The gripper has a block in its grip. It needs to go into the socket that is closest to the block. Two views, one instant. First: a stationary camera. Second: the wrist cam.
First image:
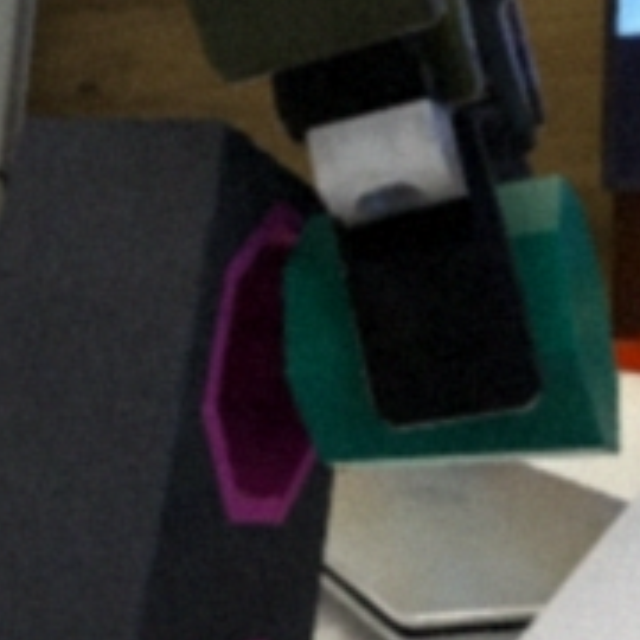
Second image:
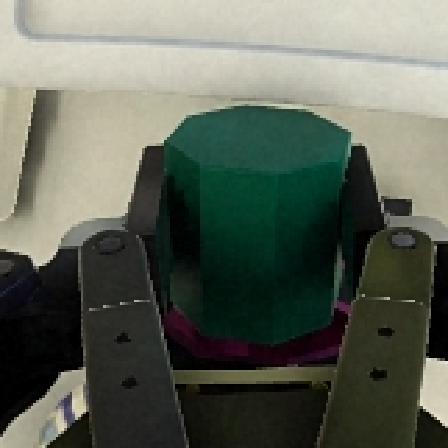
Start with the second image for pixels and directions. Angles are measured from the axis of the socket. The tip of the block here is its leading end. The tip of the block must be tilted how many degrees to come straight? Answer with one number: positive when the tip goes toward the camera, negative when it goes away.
+11.5°
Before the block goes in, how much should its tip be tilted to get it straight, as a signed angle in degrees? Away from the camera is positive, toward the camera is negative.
-11.5°
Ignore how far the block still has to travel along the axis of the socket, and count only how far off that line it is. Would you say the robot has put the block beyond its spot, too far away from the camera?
No
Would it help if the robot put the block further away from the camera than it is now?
Yes
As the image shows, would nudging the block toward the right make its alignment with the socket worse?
No
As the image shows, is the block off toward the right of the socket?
No
